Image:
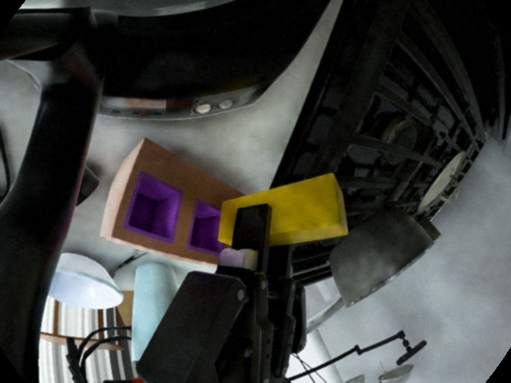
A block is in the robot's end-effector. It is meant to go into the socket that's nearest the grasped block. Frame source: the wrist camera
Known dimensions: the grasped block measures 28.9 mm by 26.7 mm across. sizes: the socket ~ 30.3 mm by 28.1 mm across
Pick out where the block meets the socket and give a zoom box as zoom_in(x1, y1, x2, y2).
zoom_in(140, 150, 350, 360)
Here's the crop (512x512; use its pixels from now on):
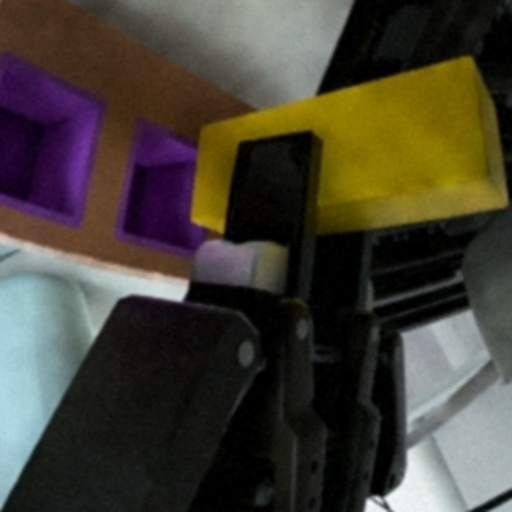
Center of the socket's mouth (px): x=170, y=191
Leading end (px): x=223, y=186
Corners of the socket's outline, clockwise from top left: x=142, y=125, x=212, y=157, x=199, y=252, x=121, y=231
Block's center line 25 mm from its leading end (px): x=295, y=173
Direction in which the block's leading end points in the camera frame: [-0.84, 0.23, 0.49]
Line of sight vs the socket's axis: 39.1°
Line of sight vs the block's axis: 51.8°
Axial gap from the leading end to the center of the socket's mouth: 7.5 mm
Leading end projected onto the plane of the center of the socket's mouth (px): x=206, y=188
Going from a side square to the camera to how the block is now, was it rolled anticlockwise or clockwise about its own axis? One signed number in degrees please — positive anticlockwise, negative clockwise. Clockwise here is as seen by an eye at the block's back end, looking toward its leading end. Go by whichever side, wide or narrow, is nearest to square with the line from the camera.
-23.3
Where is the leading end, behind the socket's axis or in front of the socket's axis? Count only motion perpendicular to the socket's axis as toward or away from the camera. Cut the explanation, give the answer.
Behind
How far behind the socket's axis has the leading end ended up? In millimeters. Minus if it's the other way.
14.4
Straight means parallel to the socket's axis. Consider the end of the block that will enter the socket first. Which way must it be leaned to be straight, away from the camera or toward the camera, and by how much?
Away from the camera, 6.6°
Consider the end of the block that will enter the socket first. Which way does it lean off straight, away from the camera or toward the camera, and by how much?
Toward the camera, 6.6°
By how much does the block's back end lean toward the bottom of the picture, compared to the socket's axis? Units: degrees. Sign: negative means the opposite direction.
-2.4
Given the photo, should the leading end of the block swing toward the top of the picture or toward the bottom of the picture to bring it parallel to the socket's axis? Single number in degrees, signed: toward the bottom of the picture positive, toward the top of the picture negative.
-2.4
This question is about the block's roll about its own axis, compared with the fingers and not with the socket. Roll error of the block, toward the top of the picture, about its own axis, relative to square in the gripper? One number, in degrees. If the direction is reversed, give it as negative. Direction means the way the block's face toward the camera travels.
-0.6
